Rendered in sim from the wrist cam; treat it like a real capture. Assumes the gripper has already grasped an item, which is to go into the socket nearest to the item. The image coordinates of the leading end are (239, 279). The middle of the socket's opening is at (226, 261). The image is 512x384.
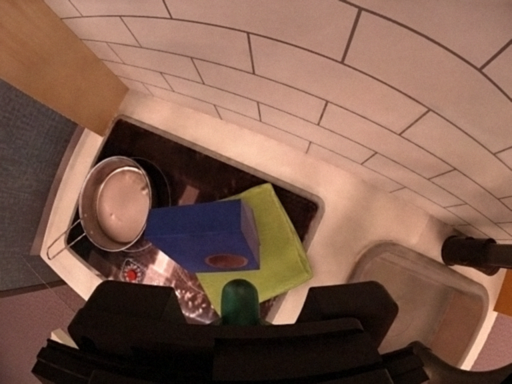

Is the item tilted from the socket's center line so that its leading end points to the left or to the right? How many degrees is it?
right, 1 degree
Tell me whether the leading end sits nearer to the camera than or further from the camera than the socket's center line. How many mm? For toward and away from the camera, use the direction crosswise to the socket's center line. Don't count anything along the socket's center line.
Unclear from this view: somewhere between 10.0 mm nearer and 0.0 mm. A closer look or another angle would help.
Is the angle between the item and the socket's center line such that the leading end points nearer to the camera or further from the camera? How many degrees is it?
further, 1 degree
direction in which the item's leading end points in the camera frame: [-0.02, -0.81, 0.59]
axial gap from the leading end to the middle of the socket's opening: 14.3 mm
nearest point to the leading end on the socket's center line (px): (226, 280)
